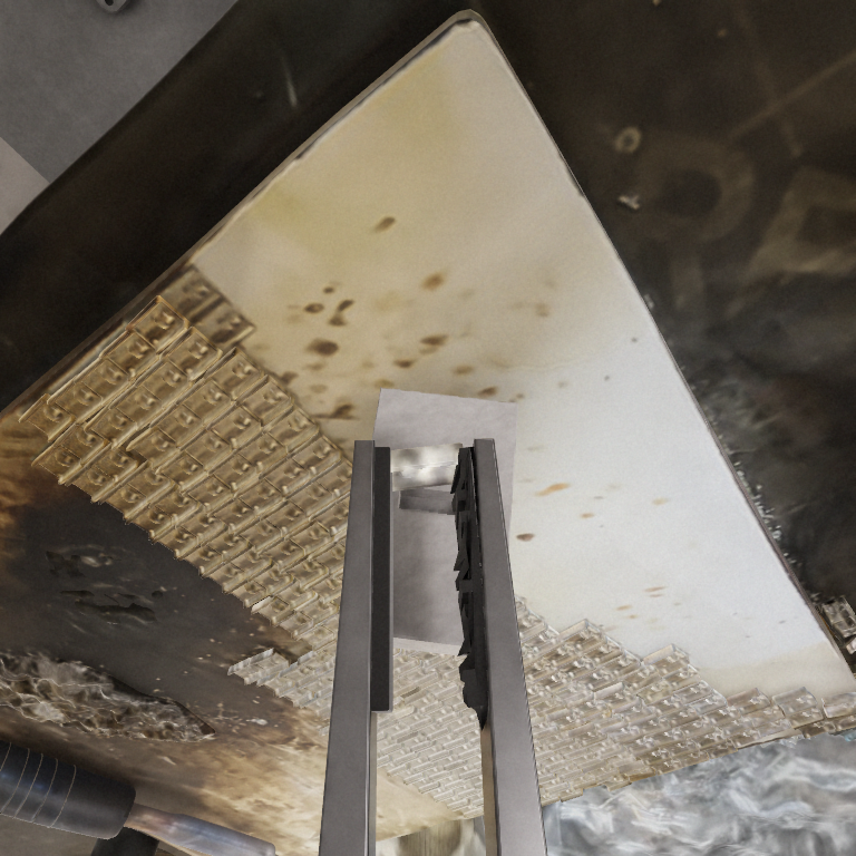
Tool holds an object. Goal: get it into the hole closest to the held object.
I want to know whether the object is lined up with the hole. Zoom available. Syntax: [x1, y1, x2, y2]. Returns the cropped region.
[350, 410, 530, 590]
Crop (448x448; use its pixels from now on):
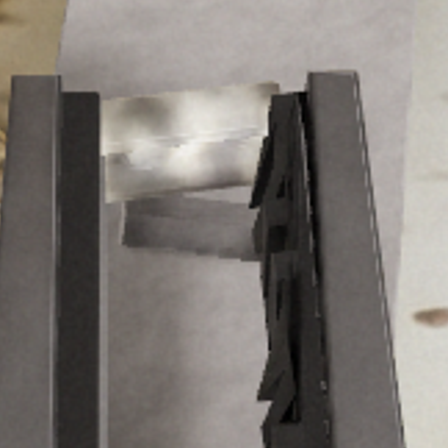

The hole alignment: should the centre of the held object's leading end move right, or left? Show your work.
Leading end at (183, 171), hole at (201, 226)
Gap along the axis ≈ 33.3 mm
Pushed straight in, it lands at (178, 282)
Its miss has a component of 19.7 px left
Scale that way ≈ 9.37 px/mm
Offset = 19.7 / 9.37 = 2.1 mm
So: right

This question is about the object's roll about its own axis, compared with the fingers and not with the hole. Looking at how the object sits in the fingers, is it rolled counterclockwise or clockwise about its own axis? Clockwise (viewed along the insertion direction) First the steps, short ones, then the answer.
Across its leading end, its midline runs from (93, 182) to (273, 160)
Square in the fingers, that would run from (92, 172) to (274, 170)
So it's rolled about 6° counterclockwise
So: counterclockwise

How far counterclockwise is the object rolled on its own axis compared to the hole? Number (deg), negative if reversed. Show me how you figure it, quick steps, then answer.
Across its leading end, its midline runs from (93, 182) to (273, 160)
Matched to the hole, that would run from (93, 160) to (273, 182)
So it's rolled about 14° counterclockwise
So: 14

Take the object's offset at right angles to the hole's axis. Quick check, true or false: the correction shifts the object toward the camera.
False

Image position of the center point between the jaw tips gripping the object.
(184, 130)

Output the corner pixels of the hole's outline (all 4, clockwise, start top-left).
(125, 188), (285, 208), (280, 264), (116, 244)

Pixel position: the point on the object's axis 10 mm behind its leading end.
(185, 128)

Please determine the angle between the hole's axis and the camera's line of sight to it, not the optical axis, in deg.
19

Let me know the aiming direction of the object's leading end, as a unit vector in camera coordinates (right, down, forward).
[-0.02, 0.42, 0.91]

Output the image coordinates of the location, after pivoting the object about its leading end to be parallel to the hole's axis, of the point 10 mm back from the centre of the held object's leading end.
(185, 127)
